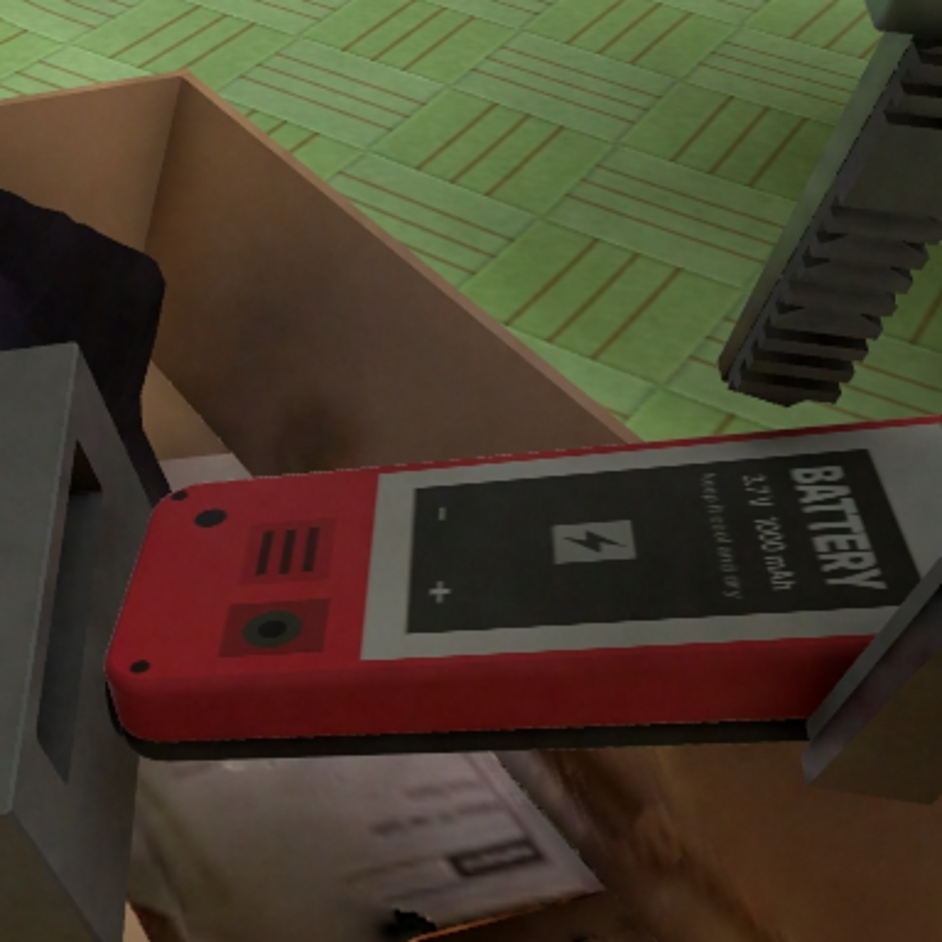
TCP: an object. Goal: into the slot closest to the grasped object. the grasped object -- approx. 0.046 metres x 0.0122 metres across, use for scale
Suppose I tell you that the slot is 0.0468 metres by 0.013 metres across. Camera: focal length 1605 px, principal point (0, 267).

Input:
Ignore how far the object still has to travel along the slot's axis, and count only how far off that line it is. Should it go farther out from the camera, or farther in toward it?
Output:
Farther in toward the camera, 4 mm.
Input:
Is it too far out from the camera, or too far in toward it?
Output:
Too far out from the camera, 4 mm.
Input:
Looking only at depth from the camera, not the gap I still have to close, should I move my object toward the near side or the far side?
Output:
Toward the near side.
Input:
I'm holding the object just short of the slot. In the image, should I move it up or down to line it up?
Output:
up
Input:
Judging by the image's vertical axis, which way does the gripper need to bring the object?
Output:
Up
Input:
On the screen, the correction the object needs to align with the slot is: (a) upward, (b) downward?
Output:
(a) upward
